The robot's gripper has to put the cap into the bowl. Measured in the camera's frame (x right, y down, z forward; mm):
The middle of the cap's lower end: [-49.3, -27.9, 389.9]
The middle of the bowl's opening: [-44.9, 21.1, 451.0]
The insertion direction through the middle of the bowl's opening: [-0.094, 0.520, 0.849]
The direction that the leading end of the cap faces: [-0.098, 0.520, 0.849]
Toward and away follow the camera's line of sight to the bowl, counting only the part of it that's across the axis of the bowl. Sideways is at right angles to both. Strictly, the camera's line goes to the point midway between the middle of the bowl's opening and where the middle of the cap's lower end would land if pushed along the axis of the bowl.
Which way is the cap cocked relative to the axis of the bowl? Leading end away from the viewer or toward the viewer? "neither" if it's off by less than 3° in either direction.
neither
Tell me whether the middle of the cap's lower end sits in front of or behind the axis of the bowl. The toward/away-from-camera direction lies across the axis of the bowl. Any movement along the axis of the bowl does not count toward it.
Behind
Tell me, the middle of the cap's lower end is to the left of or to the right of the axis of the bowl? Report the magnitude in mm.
11 mm left
